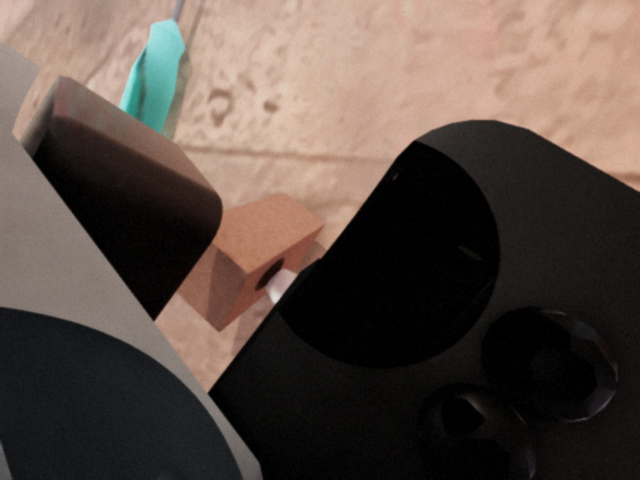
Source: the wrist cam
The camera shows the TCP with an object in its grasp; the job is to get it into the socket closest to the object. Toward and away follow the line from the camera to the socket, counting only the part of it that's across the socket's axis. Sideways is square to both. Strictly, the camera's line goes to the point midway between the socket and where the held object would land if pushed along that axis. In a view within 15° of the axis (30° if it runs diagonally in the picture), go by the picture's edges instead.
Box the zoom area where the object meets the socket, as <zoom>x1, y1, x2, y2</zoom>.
<zoom>220, 230, 320, 330</zoom>
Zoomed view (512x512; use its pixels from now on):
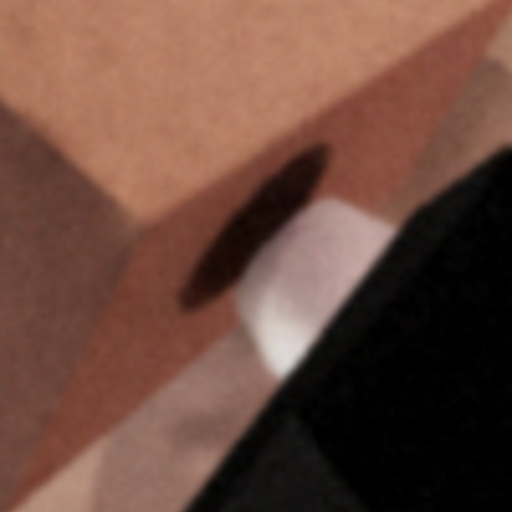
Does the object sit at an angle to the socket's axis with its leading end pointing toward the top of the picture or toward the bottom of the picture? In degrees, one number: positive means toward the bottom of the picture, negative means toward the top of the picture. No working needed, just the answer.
-2
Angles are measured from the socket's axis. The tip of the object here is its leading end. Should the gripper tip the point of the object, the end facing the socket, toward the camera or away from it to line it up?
Toward the camera
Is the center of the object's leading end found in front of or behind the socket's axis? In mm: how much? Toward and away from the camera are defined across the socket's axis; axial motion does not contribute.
Unclear from this view: probably between 8.0 mm in front and 2.0 mm behind. A closer look or another angle would help.
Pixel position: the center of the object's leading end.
(288, 253)
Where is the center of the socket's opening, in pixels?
(257, 228)
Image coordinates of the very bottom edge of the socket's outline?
(181, 315)
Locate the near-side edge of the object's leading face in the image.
(269, 237)
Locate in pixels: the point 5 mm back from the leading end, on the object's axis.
(324, 287)
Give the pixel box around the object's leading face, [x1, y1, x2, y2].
[231, 194, 342, 312]
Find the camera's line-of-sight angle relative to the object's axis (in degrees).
72°
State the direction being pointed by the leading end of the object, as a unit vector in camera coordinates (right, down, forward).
[-0.75, -0.60, 0.28]
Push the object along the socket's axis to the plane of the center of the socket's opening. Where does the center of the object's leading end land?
(257, 227)
